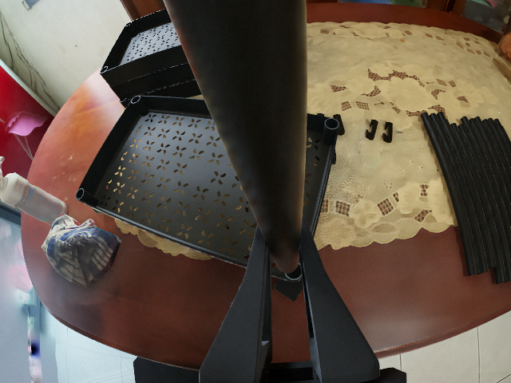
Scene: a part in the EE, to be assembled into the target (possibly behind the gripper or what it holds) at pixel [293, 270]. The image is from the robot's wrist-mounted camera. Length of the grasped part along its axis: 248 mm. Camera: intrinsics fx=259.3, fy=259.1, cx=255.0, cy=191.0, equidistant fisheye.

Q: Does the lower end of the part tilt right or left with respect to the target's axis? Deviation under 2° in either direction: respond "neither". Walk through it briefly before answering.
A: Lower end at [287, 265]
50 mm back along its center line: [285, 252]
If it were straight, that would be at [284, 253]
The difference has a component of 0.9 px right
At about 1.65 px/mm, that's 0.9 / 1.65 = 0.5 mm
Its top leans asin(0.5 / 50) = 1° that way, so its lower end points left
Answer: neither
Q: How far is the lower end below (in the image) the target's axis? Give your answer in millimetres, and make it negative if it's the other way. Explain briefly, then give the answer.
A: Lower end at [287, 265], target at [293, 270]
Gap along the axis ≈ 29.3 mm
Pushed straight in, it lands at [288, 270]
Its miss has a component of 1.0 px up in the image
Scale that way ≈ 1.09 px/mm
Offset = 1.0 / 1.09 = 0.9 mm
Answer: -0.9
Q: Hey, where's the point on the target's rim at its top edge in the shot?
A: [293, 263]
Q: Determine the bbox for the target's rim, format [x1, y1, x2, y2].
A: [286, 263, 301, 278]
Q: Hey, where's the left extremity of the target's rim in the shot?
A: [286, 271]
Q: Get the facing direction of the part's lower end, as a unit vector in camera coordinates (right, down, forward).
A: [0.14, 0.42, 0.89]
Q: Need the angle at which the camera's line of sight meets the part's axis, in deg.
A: 9°
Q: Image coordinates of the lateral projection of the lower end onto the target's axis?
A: [293, 266]
